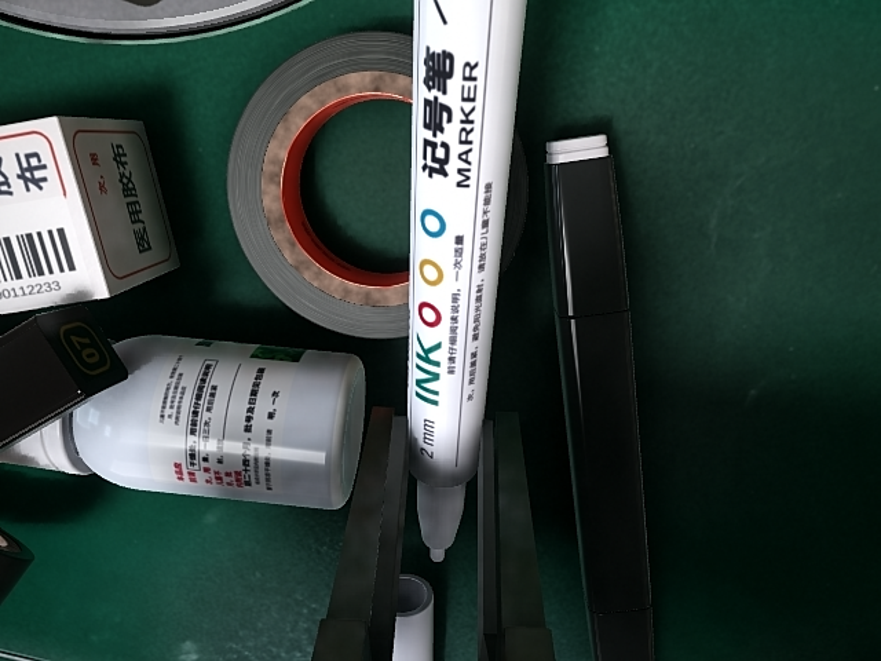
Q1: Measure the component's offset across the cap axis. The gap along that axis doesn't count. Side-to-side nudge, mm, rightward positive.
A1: -8.2 mm
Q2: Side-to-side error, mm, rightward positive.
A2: 8.2 mm
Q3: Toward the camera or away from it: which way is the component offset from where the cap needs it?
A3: Toward
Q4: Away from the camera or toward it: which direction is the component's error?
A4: Toward the camera.
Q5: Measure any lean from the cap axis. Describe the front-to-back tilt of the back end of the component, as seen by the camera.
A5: Leaning toward the camera
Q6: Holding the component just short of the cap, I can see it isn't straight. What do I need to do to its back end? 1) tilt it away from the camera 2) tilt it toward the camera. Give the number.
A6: 1
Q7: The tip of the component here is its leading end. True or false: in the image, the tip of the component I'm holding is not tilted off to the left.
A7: False
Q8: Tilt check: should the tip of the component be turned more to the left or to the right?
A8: right
